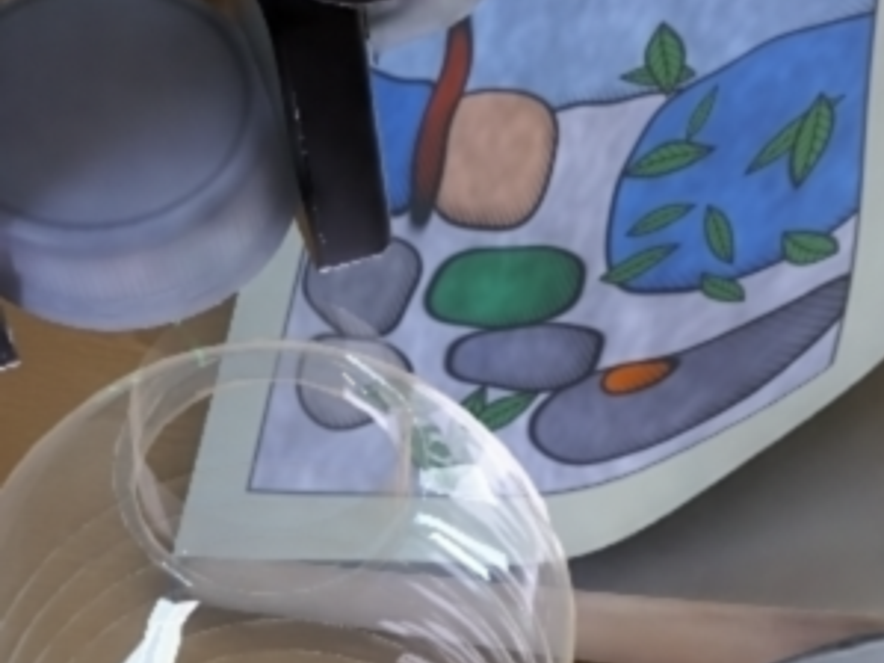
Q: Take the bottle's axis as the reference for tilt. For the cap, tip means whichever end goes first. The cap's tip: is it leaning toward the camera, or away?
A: away

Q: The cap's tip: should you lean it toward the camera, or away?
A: toward

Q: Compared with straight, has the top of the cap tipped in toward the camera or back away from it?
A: It has tipped 2 degrees in toward the camera.

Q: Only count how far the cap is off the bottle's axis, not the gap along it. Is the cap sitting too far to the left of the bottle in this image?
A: Yes

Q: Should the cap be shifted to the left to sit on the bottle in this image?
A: No

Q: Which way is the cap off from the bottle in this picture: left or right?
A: left

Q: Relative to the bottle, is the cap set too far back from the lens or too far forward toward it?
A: Too far back from the lens, 15.9 mm.

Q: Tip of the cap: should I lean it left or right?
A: Left.

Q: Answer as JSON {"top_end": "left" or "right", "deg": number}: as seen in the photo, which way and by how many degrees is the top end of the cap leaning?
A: {"top_end": "left", "deg": 7}

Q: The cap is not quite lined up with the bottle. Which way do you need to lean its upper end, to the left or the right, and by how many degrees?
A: To the right, 7°
